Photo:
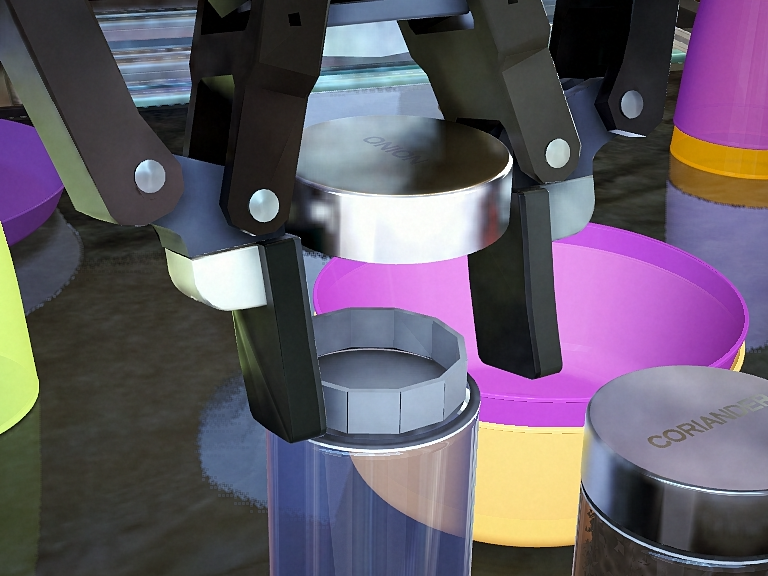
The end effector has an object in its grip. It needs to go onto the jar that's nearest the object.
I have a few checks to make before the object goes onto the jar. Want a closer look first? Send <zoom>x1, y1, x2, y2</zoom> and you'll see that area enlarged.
<zoom>150, 110, 600, 560</zoom>
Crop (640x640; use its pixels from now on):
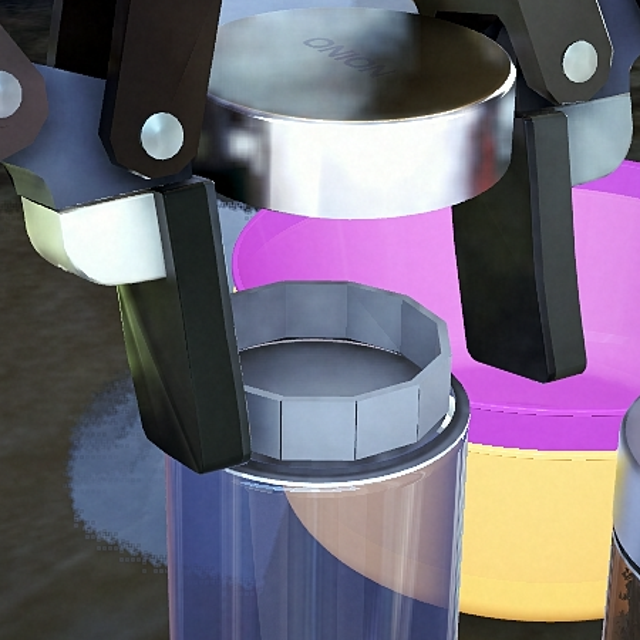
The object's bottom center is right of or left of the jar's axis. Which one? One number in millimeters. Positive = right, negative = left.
+3.3
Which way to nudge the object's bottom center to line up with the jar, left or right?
left
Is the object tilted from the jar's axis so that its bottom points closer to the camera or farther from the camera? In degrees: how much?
2° farther
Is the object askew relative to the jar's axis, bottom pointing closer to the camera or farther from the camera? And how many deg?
2° farther
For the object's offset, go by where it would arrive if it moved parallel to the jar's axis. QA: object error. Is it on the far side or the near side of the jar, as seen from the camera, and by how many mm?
Near side, 1.6 mm
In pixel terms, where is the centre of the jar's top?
(317,337)
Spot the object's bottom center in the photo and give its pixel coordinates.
(344,149)
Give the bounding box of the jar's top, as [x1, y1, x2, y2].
[183, 279, 452, 402]
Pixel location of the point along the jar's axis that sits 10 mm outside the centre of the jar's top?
(318,271)
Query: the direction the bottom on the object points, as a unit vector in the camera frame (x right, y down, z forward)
[-0.02, 0.90, 0.44]
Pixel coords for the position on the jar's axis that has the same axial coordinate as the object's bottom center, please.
(319,144)
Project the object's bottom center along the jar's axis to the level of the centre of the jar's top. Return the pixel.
(341,342)
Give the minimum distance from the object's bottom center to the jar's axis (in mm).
3.7
